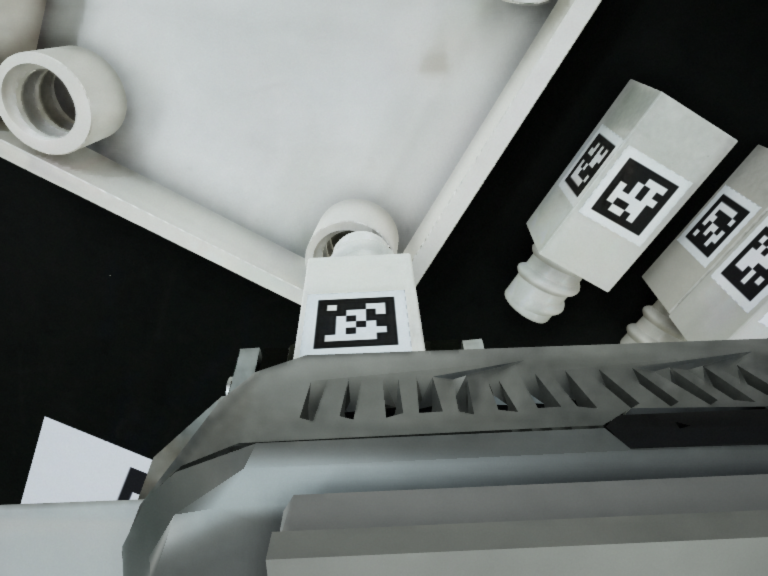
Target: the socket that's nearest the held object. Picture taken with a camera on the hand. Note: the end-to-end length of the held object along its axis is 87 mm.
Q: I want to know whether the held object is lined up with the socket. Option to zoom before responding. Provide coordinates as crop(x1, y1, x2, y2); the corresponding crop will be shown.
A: crop(300, 130, 510, 340)
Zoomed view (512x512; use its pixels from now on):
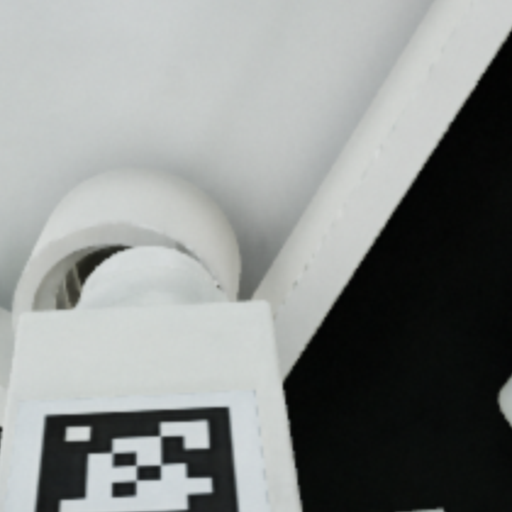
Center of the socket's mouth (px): [115, 320]
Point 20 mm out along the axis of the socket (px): [95, 383]
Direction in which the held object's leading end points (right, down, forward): [-0.04, -0.55, 0.83]
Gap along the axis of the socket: 4.4 mm
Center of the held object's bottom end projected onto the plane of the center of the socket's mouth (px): [153, 292]
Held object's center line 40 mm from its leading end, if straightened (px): [112, 447]
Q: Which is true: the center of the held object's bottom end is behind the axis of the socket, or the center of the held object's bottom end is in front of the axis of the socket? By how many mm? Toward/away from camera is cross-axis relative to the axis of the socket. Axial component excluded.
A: In front, 5.9 mm
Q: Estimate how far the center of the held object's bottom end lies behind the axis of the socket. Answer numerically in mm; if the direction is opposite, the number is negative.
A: -5.9
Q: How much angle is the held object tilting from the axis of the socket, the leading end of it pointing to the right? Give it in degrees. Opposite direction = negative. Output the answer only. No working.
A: -8
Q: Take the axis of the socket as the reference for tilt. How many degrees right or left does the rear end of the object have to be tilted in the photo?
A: 8° left.
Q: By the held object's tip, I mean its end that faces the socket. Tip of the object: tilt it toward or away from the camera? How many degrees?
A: Away, 4°
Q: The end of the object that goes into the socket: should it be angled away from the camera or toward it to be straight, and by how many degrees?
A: Away from the camera, 4°
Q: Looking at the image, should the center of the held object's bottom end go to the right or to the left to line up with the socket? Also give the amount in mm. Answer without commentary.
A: Left, 4.3 mm
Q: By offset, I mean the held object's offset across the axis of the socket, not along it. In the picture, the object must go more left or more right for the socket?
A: More left
